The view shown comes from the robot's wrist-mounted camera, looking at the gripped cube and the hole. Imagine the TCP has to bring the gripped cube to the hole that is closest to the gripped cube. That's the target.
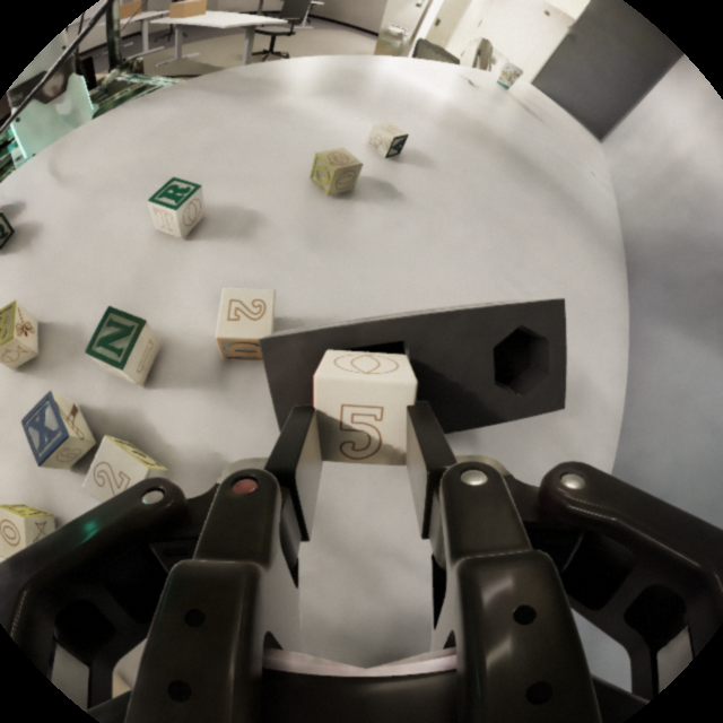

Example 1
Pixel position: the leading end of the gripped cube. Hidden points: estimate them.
(364, 388)
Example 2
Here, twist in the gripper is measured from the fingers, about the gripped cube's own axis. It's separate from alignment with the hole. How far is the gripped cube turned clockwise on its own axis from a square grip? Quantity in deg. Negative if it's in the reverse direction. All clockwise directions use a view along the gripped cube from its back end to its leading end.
6
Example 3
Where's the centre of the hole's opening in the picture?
(371, 385)
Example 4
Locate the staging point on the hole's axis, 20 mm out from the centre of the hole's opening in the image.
(371, 402)
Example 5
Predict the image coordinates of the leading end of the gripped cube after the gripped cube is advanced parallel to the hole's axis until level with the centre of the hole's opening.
(364, 386)
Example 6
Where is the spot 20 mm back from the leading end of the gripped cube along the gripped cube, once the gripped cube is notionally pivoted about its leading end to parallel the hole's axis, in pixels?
(363, 406)
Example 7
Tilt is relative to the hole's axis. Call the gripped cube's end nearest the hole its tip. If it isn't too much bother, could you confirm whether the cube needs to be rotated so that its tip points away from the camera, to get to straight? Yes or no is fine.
Yes
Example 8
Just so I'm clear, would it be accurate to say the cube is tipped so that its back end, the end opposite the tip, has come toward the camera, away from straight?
No
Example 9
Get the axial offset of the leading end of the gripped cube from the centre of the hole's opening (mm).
3.2
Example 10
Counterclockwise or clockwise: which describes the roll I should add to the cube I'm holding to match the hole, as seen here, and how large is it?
Counterclockwise, 12°.
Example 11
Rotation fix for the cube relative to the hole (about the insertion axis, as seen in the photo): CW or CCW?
CCW
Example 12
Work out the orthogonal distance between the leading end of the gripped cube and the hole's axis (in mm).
2.7
